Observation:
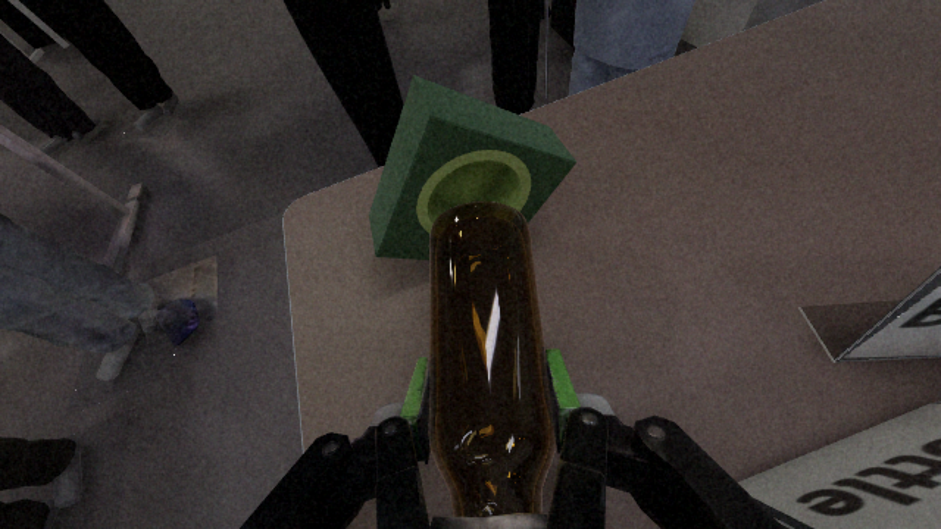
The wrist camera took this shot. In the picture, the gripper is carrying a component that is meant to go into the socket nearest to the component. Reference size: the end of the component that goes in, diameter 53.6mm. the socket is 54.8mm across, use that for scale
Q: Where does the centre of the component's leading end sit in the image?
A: (478, 224)

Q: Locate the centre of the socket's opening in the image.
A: (475, 202)

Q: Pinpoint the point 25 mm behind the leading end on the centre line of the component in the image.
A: (481, 267)

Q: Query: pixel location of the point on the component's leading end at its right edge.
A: (523, 217)

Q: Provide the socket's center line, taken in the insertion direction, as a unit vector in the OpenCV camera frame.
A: [-0.29, -0.79, 0.54]

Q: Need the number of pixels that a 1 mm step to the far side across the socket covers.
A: 1.2

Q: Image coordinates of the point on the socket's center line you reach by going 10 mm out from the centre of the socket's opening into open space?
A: (481, 214)

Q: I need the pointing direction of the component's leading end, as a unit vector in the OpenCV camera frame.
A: [-0.05, -0.92, 0.39]

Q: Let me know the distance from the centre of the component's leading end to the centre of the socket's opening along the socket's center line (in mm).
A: 14

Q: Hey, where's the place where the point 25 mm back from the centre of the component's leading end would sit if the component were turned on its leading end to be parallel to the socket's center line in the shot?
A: (494, 260)

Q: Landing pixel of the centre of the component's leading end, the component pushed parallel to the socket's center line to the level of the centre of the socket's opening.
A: (471, 206)

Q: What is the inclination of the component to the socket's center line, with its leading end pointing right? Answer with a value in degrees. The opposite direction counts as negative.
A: 17

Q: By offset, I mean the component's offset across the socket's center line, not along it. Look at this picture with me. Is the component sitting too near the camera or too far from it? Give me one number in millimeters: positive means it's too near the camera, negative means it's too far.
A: -2 mm

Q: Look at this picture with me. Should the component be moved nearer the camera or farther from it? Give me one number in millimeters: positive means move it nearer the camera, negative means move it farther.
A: +2 mm

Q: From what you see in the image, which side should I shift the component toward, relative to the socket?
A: The right

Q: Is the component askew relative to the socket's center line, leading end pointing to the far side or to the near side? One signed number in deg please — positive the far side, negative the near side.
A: -7

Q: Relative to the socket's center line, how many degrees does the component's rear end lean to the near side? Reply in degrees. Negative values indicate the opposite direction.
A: -7
